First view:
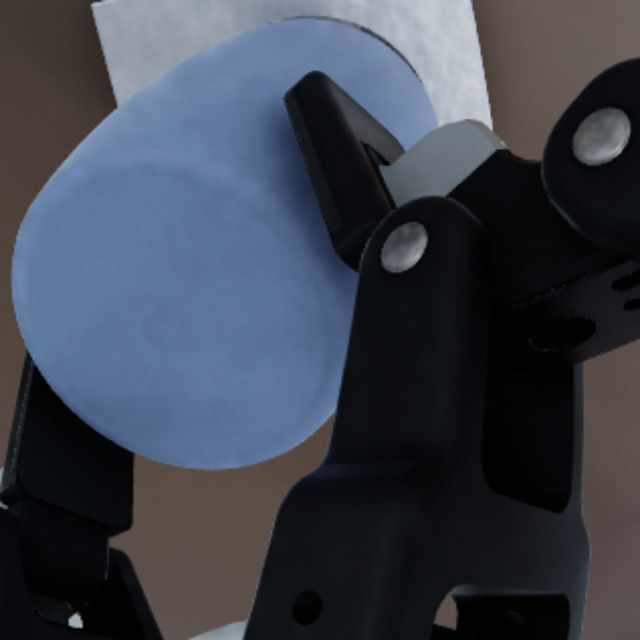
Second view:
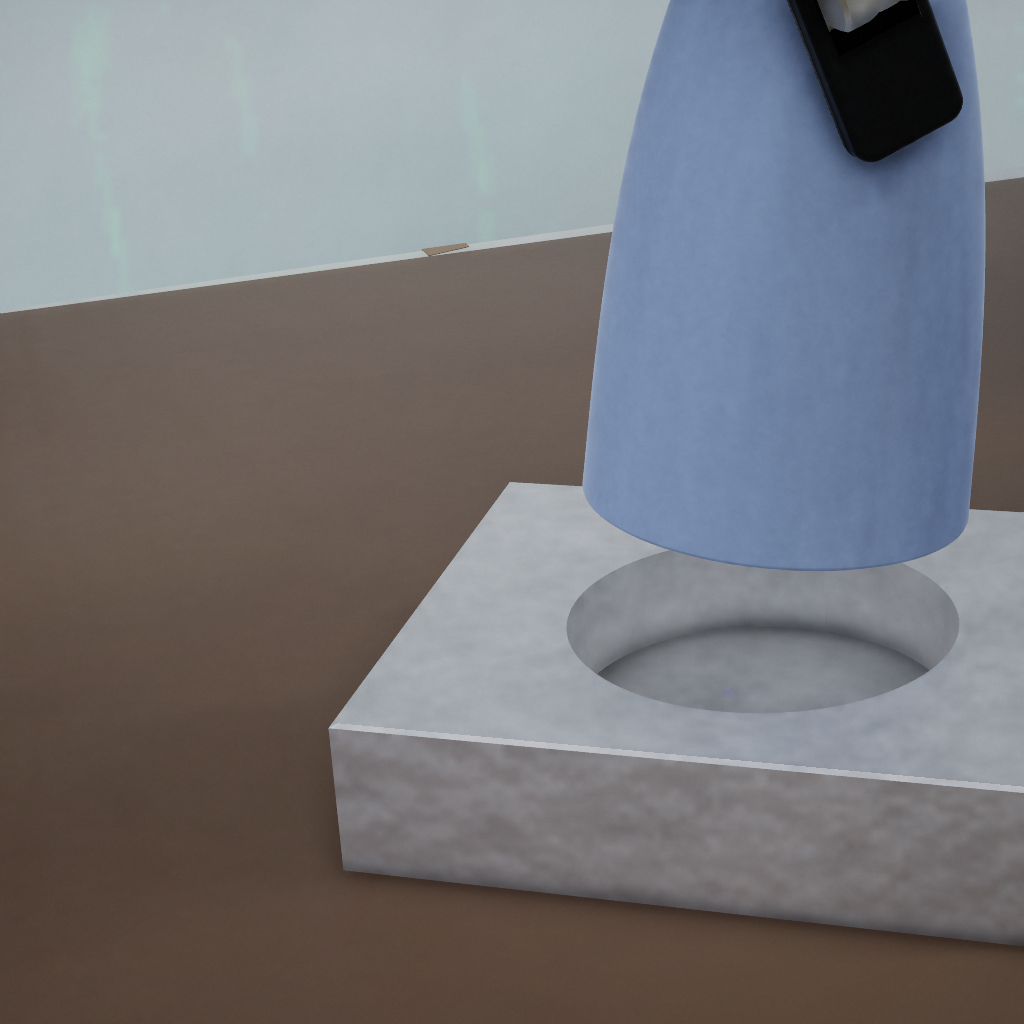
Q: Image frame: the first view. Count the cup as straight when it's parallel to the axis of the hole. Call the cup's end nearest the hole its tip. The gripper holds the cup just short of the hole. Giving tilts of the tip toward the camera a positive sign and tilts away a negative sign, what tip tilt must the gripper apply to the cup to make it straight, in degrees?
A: +2°

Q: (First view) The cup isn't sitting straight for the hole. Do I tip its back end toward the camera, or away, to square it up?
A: Away

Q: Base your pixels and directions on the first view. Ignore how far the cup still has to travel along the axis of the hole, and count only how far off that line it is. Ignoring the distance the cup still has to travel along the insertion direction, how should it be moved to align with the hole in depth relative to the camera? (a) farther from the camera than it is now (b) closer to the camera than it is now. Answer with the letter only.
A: a

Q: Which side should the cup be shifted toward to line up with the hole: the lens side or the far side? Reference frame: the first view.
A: the far side

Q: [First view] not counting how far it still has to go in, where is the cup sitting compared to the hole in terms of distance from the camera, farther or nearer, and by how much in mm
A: nearer, 4 mm

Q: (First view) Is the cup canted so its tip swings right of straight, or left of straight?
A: Right

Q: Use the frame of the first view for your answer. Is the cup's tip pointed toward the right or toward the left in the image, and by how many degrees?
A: Toward the right, 6°
